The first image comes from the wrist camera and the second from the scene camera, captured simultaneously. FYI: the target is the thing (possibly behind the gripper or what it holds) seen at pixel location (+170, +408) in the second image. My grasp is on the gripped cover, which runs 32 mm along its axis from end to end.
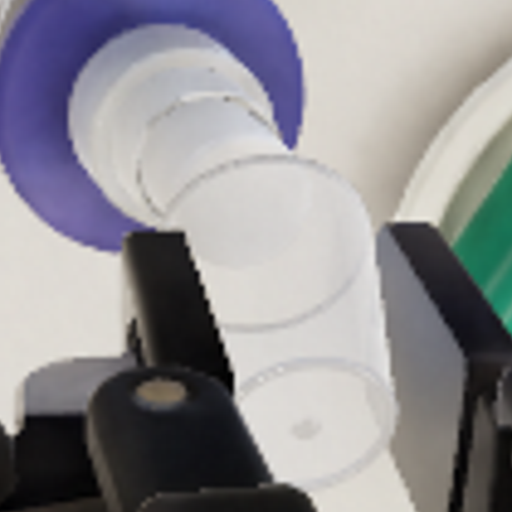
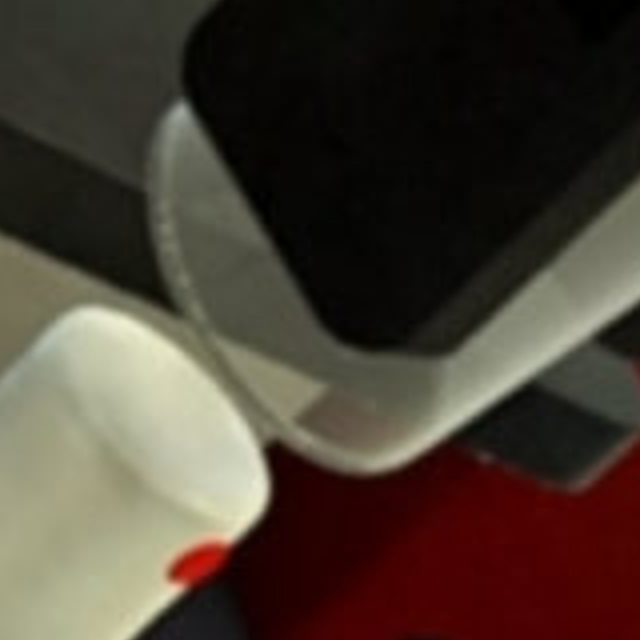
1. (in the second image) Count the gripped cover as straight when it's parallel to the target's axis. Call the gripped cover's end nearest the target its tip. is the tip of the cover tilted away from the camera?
yes
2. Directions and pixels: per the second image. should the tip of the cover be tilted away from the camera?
no
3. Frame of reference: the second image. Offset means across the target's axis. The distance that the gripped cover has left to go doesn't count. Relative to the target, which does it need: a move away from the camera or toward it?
away
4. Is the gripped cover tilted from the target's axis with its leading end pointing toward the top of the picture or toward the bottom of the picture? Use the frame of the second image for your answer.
Up
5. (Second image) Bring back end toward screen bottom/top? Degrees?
Toward screen top, 12°
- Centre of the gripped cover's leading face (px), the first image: [261, 244]
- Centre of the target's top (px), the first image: [245, 205]
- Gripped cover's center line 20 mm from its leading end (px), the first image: [288, 356]
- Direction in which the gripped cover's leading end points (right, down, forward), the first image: [0.00, -0.52, 0.85]
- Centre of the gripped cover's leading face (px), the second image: [300, 275]
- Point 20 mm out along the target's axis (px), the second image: [388, 194]
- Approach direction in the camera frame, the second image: [-0.67, 0.70, 0.26]
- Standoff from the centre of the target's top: 13.1 mm
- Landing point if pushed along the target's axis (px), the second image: [158, 413]
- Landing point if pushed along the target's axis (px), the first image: [231, 210]
